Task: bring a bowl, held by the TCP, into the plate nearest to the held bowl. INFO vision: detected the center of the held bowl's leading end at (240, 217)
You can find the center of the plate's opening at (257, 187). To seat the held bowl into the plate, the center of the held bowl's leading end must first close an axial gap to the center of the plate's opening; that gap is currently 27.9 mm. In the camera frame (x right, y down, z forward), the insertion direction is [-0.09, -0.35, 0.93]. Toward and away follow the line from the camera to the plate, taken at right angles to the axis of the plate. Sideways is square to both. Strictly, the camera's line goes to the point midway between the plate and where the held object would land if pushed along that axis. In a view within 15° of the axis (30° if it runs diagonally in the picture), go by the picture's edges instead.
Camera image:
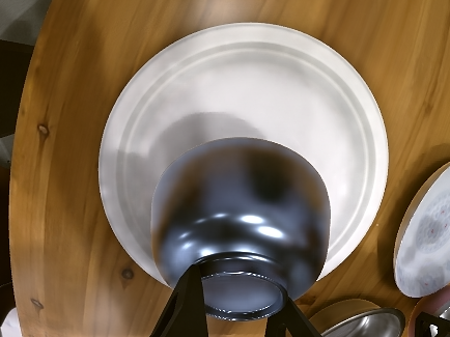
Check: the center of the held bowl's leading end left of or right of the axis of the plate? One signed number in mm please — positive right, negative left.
-18.8

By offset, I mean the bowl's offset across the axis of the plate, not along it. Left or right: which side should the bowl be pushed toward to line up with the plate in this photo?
right

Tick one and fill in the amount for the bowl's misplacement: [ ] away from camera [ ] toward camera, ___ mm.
Away from camera, 2.2 mm

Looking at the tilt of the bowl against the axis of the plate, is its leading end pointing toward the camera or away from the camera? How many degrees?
Toward, 12°

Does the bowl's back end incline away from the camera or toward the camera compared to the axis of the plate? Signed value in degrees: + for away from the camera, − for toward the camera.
12

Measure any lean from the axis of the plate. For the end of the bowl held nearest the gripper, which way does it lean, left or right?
left

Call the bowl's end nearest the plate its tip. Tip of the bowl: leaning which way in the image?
Right
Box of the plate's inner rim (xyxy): [117, 42, 375, 294]
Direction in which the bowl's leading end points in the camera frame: [0.07, -0.61, 0.79]
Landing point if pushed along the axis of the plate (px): (235, 200)
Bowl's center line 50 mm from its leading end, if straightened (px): (255, 264)
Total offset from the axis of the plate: 18.9 mm
